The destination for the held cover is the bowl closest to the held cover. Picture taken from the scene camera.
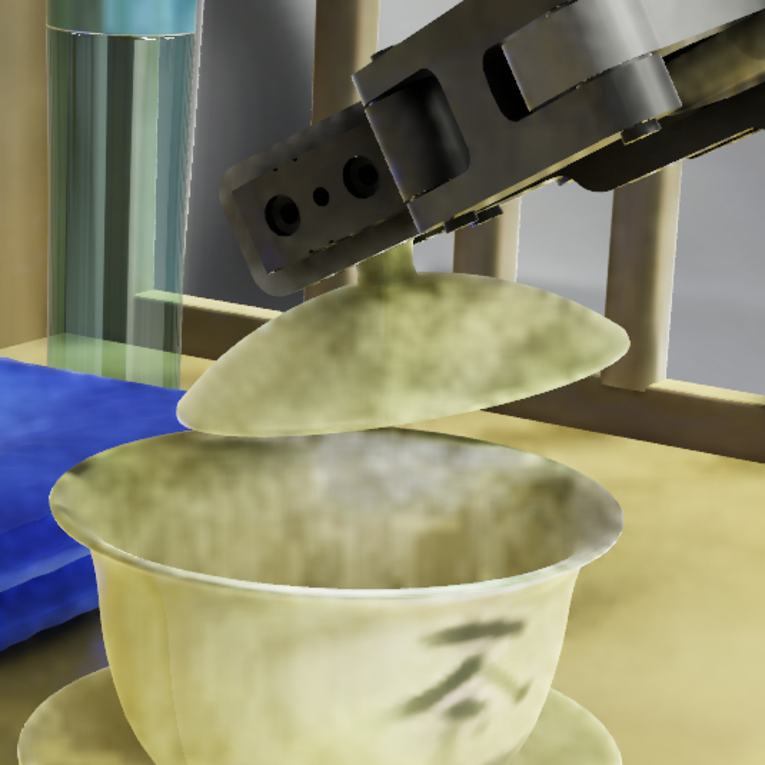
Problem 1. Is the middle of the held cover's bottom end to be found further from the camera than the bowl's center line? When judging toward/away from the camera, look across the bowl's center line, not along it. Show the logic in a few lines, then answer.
Lower end at [403, 377], bowl at [336, 501]
Gap along the axis ≈ 15.9 mm
Pushed straight in, it lands at [398, 470]
Its miss has a component of 33.3 px further from the camera
Scale that way ≈ 1.73 px/mm
Offset = 33.3 / 1.73 = 19.2 mm
Answer: yes

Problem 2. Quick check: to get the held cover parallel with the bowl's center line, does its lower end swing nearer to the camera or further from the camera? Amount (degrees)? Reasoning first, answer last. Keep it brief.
If it were straight, the held cover would be seen about 76° from end-on
It's seen about 79° from end-on
Its rear end leans 79 - 76 = 3° further from the camera, so its lower end points nearer to the camera
Answer: 3 degrees further

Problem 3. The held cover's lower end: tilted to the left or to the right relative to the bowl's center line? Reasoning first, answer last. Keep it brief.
Lower end at [403, 377]
20 mm back along its center line: [383, 257]
If it were straight, that would be at [409, 256]
The difference has a component of 25.6 px to the left
At about 6.2 px/mm, that's 25.6 / 6.2 = 4.1 mm
Its rear end leans asin(4.1 / 20) = 12° that way, so its lower end points to the right
Answer: right

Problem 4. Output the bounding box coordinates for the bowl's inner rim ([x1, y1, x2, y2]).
[71, 432, 601, 586]

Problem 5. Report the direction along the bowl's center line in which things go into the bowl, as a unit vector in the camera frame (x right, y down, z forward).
[-0.05, 0.97, 0.24]

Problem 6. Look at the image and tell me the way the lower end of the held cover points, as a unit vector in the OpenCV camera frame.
[0.16, 0.97, 0.20]

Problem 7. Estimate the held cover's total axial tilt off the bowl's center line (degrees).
12
